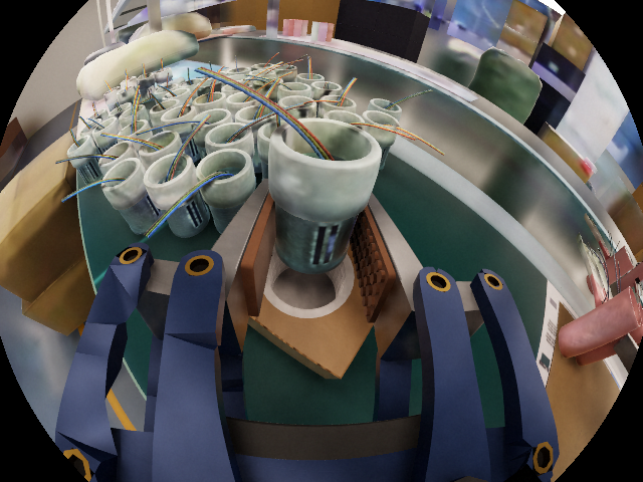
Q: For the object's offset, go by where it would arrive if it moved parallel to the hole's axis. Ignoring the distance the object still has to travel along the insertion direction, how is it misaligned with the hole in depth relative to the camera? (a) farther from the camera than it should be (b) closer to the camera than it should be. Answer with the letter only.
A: a

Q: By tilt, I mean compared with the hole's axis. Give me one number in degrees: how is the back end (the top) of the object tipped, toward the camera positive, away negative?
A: -5.4°
